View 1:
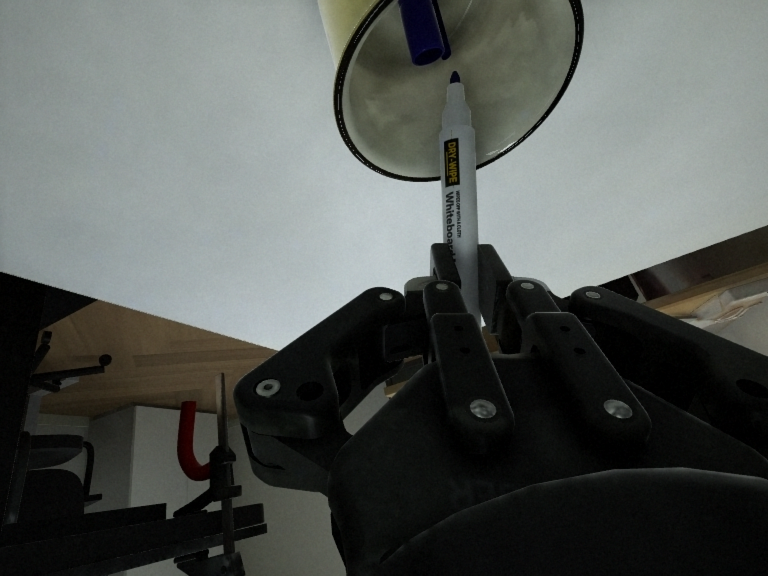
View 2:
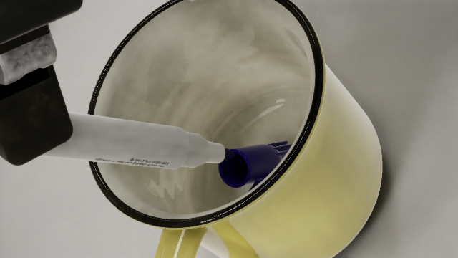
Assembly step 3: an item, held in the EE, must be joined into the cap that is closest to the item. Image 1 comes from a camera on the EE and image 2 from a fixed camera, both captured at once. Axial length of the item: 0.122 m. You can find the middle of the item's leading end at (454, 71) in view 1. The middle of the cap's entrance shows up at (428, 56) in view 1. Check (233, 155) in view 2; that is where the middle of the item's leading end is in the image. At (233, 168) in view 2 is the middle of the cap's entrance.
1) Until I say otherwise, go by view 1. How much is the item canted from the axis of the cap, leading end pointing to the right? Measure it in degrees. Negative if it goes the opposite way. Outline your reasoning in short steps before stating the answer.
Leading end at (454, 71)
50 mm back along its center line: (458, 181)
If it were straight, that would be at (483, 181)
The difference has a component of 23.5 px to the left
At about 2.37 px/mm, that's 23.5 / 2.37 = 9.9 mm
Its back end leans asin(9.9 / 50) = 11° that way, so its leading end points to the right
=> 11
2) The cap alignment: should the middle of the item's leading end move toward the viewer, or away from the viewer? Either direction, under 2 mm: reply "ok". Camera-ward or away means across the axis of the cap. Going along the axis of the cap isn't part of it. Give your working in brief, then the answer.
View 1: leading end at (454, 71), cap at (428, 56)
View 2: leading end at (233, 155), cap at (233, 168)
Let g be the gap along the axis, d the offset away from view 1's camera, and s the offset to the right in view 1
s ≈ 9.5 mm
In view 1 it looks 9.2 mm out along the axis: 0.91 g + 0.41 d - 0.01 s = 9.2
In view 2 it looks -4.9 mm across the axis (down is positive): 0.98 d + 0.2 s = -4.9
Solving: g = 13.3 mm, d = -6.9 mm
=> away
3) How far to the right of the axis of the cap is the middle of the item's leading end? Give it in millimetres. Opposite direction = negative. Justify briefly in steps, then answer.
Leading end at (454, 71), cap at (428, 56)
Gap along the axis ≈ 13.3 mm
Pushed straight in, it lands at (447, 41)
Its miss has a component of 22.1 px to the right
Scale that way ≈ 2.32 px/mm
Offset = 22.1 / 2.32 = 9.5 mm
=> 9.5
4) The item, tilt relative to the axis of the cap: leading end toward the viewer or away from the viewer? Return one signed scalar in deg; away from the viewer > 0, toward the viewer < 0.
12
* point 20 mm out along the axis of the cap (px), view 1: (439, 99)
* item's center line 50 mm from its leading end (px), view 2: (125, 142)
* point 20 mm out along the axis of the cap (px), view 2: (203, 175)
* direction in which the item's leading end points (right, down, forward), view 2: [0.72, 0.11, 0.68]
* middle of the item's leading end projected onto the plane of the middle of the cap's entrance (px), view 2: (252, 151)
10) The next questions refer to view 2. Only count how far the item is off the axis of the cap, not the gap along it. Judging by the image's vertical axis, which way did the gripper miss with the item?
Up
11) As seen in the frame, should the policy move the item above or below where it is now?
Below
